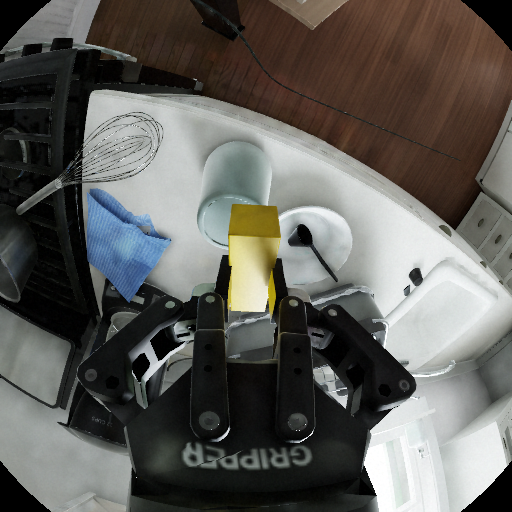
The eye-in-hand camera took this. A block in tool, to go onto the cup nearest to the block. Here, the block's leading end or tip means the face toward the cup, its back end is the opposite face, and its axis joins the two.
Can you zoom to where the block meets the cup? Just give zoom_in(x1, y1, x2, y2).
zoom_in(140, 170, 310, 340)
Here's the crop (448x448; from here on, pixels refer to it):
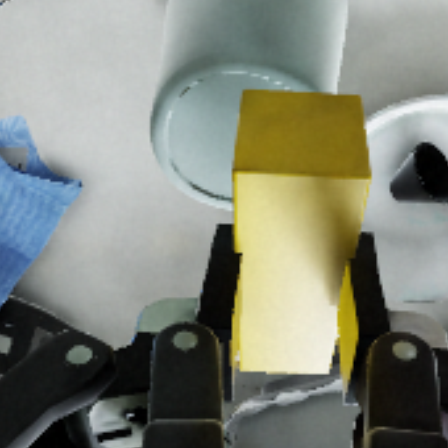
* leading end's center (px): (291, 213)
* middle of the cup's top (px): (239, 139)
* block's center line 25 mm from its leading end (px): (291, 290)
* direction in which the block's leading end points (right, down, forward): [-0.01, -0.75, 0.66]
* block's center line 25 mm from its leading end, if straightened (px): (292, 278)
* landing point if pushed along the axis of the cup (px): (291, 150)
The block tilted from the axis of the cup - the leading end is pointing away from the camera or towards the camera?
towards
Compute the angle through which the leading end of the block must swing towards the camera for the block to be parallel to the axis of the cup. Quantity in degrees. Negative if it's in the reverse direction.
-10
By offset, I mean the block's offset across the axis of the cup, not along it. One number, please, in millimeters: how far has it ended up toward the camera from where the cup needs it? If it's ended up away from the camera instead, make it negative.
-2.7 mm
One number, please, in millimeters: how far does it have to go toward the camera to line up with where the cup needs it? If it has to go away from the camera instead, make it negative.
+2.7 mm
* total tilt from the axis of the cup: 10°
